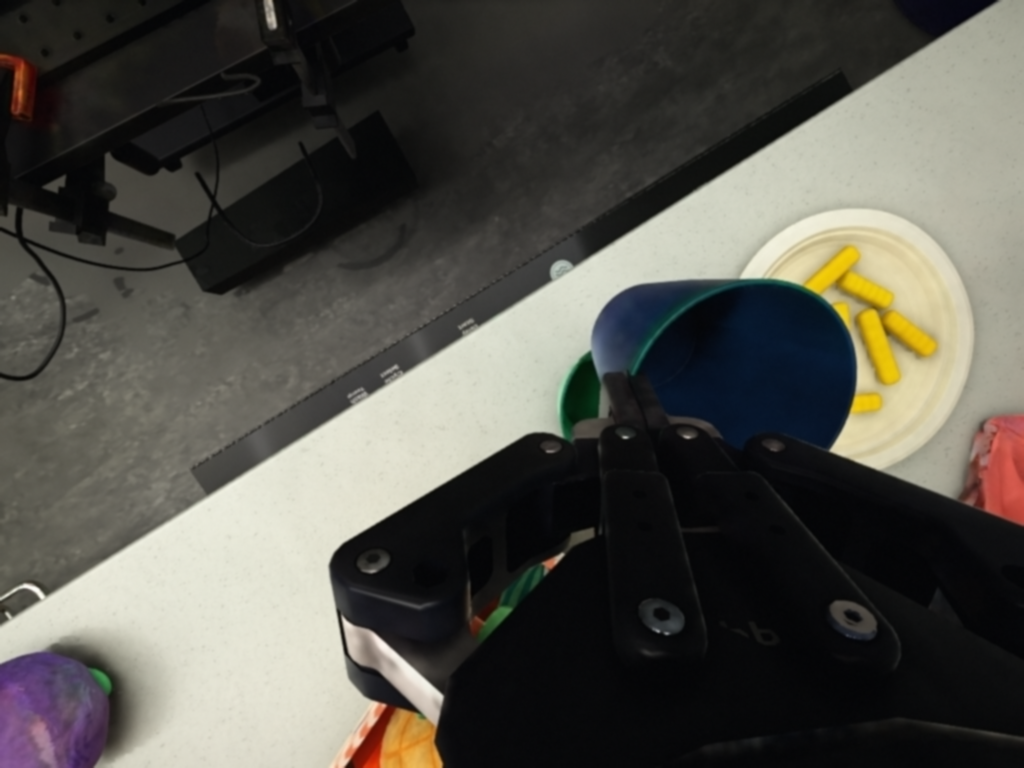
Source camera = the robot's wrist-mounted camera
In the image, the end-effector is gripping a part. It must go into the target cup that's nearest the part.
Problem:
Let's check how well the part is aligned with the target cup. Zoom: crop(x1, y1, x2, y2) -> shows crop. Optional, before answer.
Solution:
crop(460, 120, 920, 580)
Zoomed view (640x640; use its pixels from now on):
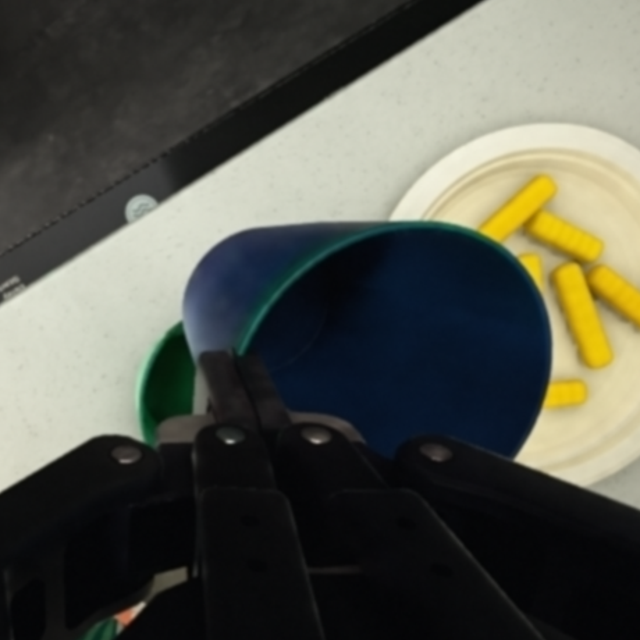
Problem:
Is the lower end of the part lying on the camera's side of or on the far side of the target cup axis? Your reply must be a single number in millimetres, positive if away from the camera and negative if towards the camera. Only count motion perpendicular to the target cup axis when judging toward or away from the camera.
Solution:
-10.9
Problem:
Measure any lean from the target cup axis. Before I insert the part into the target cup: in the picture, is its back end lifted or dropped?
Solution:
Dropped
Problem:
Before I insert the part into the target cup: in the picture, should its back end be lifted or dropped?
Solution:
Lifted
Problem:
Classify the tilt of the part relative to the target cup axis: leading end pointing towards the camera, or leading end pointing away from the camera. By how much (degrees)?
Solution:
towards, 6°
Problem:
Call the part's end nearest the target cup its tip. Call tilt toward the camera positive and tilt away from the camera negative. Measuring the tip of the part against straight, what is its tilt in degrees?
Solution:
+6°
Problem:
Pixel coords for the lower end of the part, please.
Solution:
(256,304)
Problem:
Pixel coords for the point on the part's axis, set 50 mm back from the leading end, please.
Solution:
(325,350)
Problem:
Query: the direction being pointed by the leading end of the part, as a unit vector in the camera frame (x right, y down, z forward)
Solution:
[-0.14, -0.33, 0.93]
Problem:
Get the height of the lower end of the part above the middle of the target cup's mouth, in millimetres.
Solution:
22.9 mm
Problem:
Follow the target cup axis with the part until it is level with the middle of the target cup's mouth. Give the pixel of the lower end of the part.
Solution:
(235,304)
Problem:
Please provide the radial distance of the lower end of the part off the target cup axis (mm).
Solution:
37.1 mm
